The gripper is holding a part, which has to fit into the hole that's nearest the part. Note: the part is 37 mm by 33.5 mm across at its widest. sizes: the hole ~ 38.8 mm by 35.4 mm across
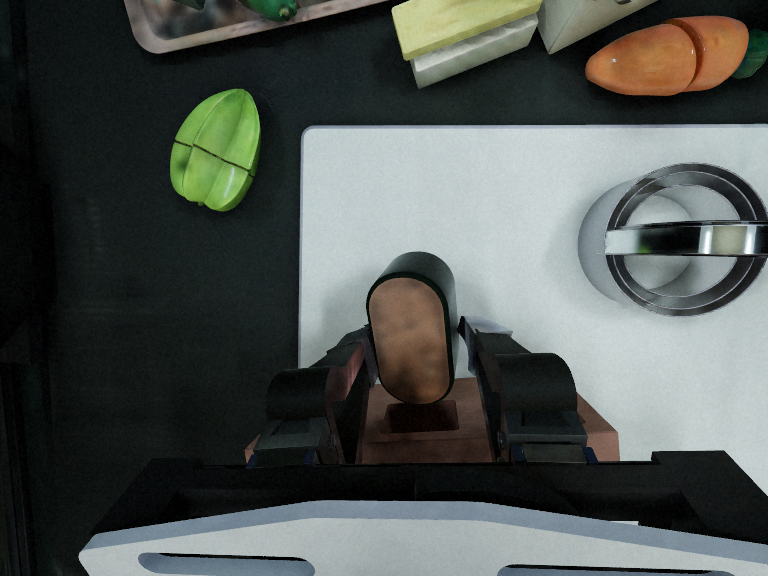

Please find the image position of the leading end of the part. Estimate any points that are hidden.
x=423, y=385
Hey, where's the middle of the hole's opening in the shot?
x=420, y=415
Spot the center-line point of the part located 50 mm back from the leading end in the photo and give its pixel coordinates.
x=413, y=298
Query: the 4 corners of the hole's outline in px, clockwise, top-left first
x=388, y=403, x=455, y=399, x=459, y=430, x=379, y=434
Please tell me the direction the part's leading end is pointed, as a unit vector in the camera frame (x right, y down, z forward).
[0.14, 0.93, 0.35]
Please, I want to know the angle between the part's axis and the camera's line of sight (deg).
53.7°
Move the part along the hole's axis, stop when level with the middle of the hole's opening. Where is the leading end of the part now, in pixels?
x=427, y=415
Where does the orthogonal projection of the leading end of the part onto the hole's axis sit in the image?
x=416, y=386
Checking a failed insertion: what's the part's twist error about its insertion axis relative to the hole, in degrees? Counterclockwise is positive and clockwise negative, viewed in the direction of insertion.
-9.7°
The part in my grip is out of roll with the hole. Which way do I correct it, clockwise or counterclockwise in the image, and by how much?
Counterclockwise, by 9.7°.
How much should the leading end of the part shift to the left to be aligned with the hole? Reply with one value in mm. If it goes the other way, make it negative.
+4
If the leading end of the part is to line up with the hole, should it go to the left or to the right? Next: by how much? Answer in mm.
left, 4 mm
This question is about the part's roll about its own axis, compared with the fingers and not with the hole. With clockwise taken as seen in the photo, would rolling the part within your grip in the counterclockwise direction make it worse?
No
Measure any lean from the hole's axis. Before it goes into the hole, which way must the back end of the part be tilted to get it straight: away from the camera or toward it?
The back end must be tilted 15.7° away from the camera.
